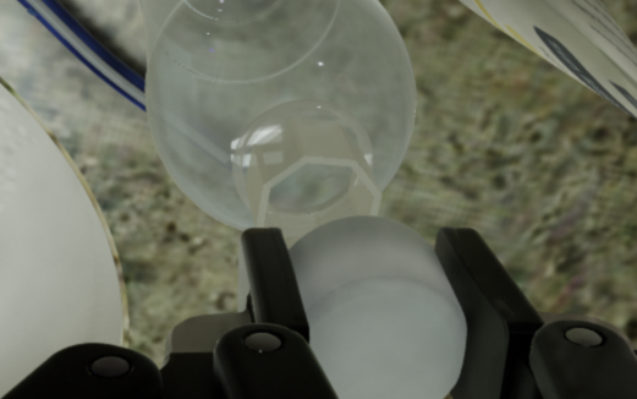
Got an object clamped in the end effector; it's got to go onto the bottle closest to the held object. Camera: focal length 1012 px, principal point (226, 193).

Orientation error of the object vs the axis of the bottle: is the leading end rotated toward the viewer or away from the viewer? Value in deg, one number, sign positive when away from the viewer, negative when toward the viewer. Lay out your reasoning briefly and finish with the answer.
Leading end at (356, 292)
10 mm back along its center line: (367, 325)
If it were straight, that would be at (368, 328)
The difference has a component of 3.4 px toward the viewer
At about 5.01 px/mm, that's 3.4 / 5.01 = 0.7 mm
Its tail end leans asin(0.7 / 10) = 4° that way, so its leading end points away from the viewer
Final answer: +4
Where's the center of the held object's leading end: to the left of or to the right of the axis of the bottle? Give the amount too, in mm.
Right, 1.8 mm
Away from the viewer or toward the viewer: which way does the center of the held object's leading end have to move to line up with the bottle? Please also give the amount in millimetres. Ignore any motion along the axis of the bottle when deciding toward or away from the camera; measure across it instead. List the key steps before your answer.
Leading end at (356, 292), bottle at (318, 212)
Gap along the axis ≈ 20.6 mm
Pushed straight on, it lands at (334, 228)
Its miss has a component of 20.5 px away from the viewer
Scale that way ≈ 4.62 px/mm
Offset = 20.5 / 4.62 = 4.4 mm
Final answer: Toward, 4.4 mm
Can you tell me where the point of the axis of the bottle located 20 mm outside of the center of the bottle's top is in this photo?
(338, 273)
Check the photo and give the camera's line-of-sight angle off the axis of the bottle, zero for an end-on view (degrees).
32 deg
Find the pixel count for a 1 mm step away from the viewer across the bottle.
4.7
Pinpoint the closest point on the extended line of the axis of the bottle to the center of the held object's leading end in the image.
(339, 275)
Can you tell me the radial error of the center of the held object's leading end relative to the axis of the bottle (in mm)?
4.8 mm
